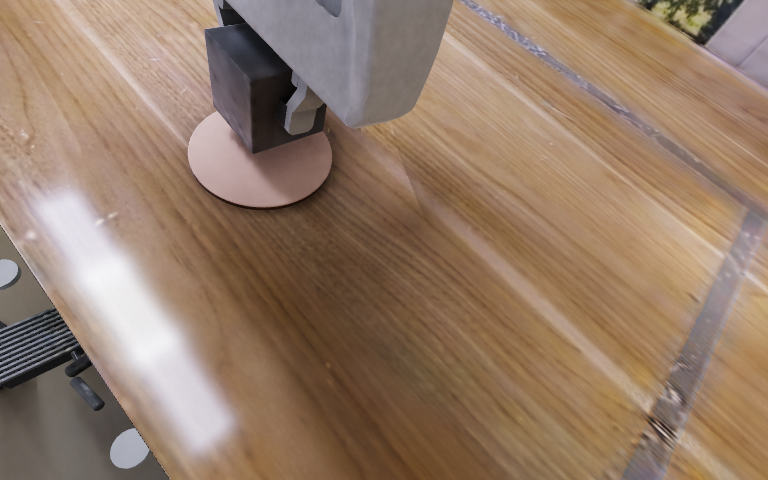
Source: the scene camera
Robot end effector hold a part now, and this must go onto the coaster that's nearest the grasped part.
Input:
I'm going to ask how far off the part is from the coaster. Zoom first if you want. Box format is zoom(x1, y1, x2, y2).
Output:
zoom(130, 0, 410, 280)
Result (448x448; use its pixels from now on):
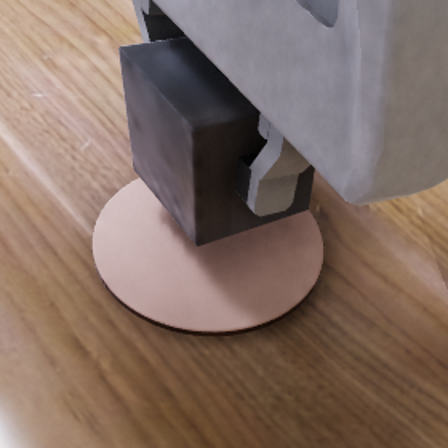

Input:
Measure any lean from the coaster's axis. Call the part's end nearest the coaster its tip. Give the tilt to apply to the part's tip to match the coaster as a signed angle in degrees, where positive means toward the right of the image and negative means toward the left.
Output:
+2.1°

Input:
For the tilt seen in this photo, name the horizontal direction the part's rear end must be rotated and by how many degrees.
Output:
Left, 2.1°

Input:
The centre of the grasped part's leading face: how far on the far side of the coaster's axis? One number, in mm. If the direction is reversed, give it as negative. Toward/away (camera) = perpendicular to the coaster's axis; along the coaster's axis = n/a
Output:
13.7

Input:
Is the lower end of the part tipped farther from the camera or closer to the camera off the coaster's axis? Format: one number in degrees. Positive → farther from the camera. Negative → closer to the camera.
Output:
-4.5

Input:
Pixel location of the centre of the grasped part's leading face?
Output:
(223, 190)

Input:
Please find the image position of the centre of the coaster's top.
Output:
(213, 239)

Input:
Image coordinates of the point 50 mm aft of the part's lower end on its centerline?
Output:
(224, 81)

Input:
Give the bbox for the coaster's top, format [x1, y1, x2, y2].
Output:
[91, 162, 324, 331]

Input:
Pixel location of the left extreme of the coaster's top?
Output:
(90, 238)

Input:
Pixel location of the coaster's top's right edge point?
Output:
(324, 241)

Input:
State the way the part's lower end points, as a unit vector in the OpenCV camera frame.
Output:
[-0.23, 0.57, 0.79]

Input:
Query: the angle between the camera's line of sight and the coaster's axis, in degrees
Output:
42.7°

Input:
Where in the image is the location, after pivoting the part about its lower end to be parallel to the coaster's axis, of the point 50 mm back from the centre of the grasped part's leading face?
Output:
(219, 87)

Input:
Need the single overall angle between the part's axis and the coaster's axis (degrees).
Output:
4.9°
